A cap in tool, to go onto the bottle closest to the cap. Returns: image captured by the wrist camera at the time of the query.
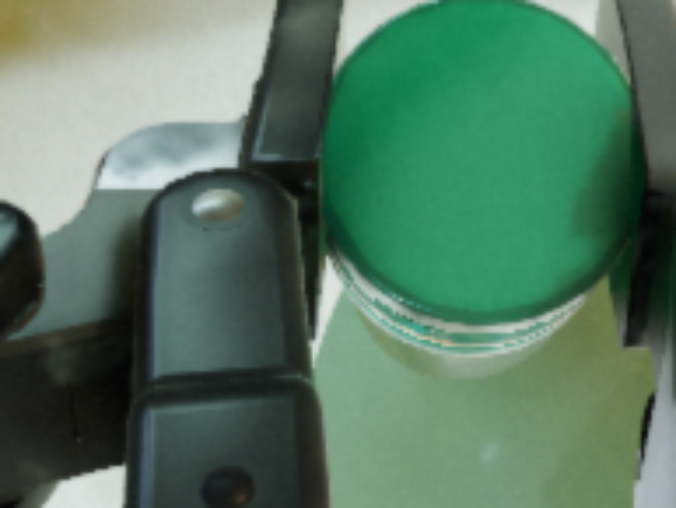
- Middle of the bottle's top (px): (463, 258)
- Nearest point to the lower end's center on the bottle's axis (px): (455, 248)
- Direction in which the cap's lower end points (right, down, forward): [-0.08, 0.40, 0.91]
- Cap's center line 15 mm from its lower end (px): (477, 171)
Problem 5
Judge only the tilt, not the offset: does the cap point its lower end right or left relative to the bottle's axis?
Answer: Left
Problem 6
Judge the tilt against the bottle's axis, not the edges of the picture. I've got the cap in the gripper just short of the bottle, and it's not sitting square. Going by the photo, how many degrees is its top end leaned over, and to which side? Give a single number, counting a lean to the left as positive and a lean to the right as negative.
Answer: -15°
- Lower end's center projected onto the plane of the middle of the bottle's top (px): (476, 218)
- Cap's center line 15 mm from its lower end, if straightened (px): (437, 161)
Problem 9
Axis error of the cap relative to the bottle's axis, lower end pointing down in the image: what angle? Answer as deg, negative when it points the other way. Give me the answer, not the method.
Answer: -4
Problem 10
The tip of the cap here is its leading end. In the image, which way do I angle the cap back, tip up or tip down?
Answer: Tip down
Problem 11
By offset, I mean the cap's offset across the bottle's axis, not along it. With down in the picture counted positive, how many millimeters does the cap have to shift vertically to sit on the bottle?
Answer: 4.4 mm
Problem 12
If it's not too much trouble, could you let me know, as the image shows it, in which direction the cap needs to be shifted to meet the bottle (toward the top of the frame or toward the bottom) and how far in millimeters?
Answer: Toward the bottom of the frame, 4.4 mm
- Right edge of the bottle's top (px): (581, 253)
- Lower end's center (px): (468, 206)
